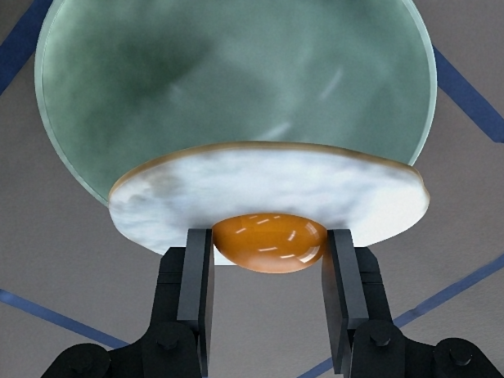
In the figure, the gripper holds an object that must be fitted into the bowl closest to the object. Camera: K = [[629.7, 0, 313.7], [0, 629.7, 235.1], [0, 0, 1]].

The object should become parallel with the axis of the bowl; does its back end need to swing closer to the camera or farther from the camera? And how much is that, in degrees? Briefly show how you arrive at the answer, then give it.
Leading end at [271, 208]
10 mm back along its center line: [272, 239]
If it were straight, that would be at [272, 231]
The difference has a component of 10.8 px farther from the camera
At about 2.41 px/mm, that's 10.8 / 2.41 = 4.5 mm
Its back end leans asin(4.5 / 10) = 27° that way, so its leading end points closer to the camera
=> 27 degrees closer
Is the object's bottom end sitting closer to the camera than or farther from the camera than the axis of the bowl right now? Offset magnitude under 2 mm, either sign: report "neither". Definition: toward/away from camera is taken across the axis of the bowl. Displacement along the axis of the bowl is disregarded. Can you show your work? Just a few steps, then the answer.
Leading end at [271, 208], bowl at [242, 117]
Gap along the axis ≈ 22.9 mm
Pushed straight in, it lands at [269, 160]
Its miss has a component of 43.1 px farther from the camera
Scale that way ≈ 2.58 px/mm
Offset = 43.1 / 2.58 = 16.7 mm
=> farther
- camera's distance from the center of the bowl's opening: 19.7 cm
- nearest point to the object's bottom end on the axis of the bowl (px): [242, 164]
